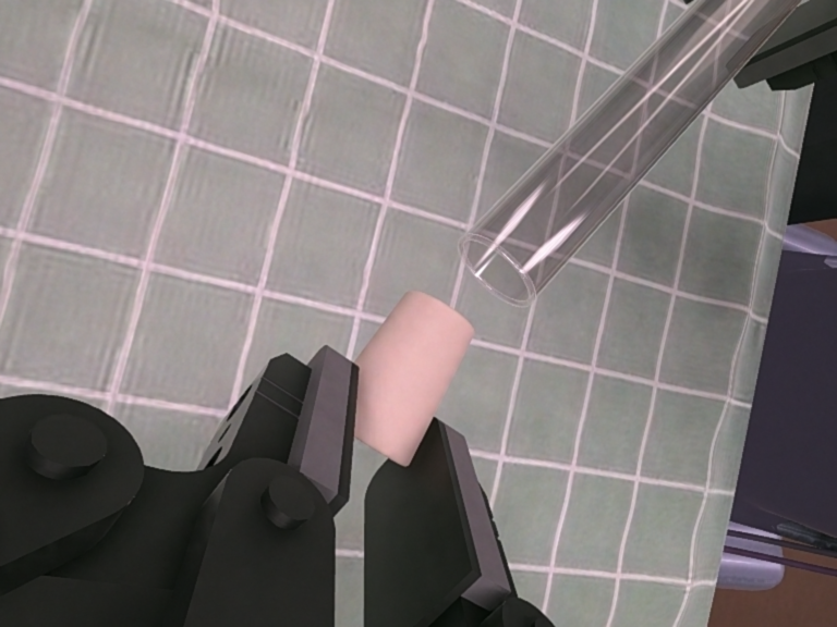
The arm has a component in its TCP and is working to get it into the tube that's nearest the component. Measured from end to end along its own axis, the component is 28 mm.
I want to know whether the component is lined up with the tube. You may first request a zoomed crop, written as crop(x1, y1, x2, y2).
crop(250, 110, 650, 510)
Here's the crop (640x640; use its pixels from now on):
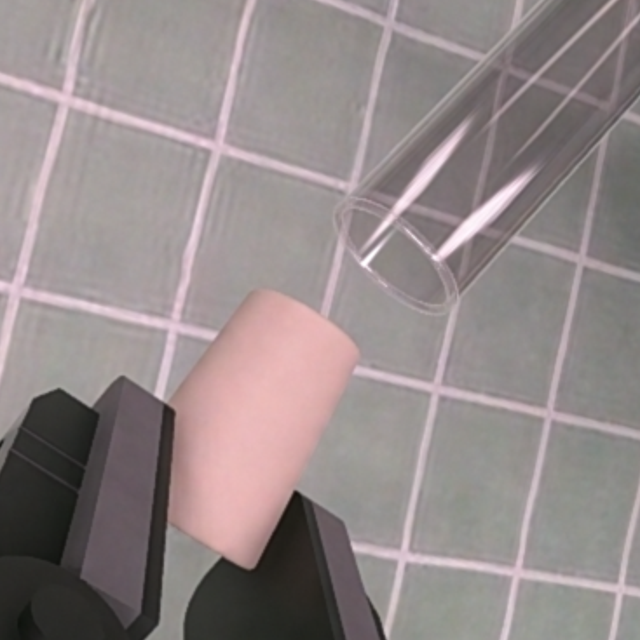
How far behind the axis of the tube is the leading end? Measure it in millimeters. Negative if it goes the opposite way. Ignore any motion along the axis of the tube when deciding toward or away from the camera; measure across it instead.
-2.9
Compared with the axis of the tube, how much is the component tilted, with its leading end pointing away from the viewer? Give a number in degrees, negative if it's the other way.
-1
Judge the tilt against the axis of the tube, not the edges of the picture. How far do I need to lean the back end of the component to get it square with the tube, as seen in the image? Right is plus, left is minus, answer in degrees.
-11°
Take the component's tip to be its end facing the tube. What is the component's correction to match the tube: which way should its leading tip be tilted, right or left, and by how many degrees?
Right, 11 degrees
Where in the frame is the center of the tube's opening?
(389, 261)
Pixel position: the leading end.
(306, 323)
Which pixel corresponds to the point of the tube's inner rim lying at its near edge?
(410, 241)
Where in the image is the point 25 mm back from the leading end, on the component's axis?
(193, 505)
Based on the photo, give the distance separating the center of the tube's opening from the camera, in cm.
10.7 cm
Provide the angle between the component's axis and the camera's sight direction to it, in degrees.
76°
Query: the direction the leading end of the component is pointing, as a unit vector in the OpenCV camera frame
[0.52, -0.83, 0.22]
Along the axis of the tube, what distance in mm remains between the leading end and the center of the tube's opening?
14.2 mm
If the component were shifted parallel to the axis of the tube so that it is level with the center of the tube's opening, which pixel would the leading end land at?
(382, 242)
